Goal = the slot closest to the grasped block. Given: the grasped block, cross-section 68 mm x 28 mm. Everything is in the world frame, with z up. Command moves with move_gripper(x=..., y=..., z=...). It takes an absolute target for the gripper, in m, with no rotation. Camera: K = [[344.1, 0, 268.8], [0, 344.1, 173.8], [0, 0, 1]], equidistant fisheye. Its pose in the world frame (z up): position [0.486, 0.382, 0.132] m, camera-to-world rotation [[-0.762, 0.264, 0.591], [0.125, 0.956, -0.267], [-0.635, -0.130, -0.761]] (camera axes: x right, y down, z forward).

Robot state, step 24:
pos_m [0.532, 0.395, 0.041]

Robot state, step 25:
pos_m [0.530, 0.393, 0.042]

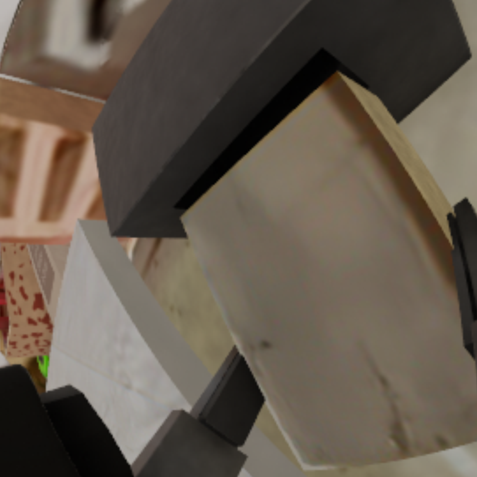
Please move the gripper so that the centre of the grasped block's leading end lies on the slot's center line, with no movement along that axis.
move_gripper(x=0.530, y=0.393, z=0.042)
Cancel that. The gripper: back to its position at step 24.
move_gripper(x=0.532, y=0.395, z=0.041)
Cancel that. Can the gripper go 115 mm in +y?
move_gripper(x=0.530, y=0.508, z=0.042)
